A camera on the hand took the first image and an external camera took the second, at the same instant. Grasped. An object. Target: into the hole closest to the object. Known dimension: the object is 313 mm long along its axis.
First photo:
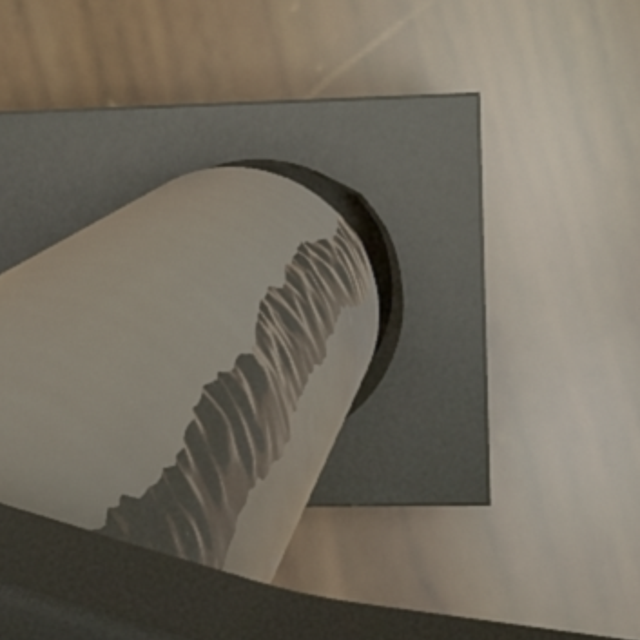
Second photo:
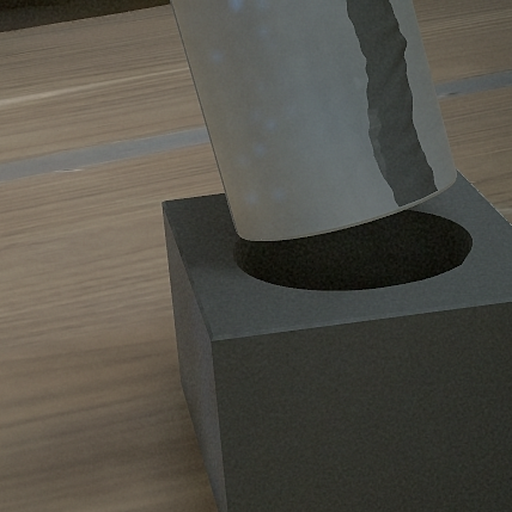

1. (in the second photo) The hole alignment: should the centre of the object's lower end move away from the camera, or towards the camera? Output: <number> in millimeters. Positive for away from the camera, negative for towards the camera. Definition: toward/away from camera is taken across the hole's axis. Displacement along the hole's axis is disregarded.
-3

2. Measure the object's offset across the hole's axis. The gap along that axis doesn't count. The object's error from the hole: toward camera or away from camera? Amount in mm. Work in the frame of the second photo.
Away from camera, 3 mm.

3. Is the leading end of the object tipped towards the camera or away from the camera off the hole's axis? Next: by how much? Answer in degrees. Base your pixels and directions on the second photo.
8° towards

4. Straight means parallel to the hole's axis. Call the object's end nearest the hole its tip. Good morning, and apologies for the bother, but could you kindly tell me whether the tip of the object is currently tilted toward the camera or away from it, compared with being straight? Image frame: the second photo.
Toward

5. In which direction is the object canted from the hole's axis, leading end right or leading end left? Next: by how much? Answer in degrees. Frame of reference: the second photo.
11° right

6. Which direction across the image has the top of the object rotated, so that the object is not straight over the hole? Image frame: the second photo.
Left

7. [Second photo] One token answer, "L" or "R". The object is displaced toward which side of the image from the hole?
L

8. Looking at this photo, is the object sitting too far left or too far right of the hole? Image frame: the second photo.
It's sitting too far left.
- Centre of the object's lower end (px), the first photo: [234, 308]
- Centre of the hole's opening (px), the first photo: [256, 304]
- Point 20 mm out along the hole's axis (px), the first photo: [249, 314]
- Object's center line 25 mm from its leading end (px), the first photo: [194, 351]
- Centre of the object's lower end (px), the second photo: [344, 207]
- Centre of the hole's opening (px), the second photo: [351, 246]
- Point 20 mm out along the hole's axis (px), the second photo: [344, 152]
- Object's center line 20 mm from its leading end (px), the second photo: [319, 113]
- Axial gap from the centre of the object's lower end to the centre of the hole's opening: 7 mm
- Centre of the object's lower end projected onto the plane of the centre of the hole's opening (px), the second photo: [346, 241]
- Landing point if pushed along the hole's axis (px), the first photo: [237, 305]

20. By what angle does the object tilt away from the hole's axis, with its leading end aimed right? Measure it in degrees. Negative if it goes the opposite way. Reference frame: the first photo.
9

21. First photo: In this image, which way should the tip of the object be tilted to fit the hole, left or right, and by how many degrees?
Left, 9 degrees
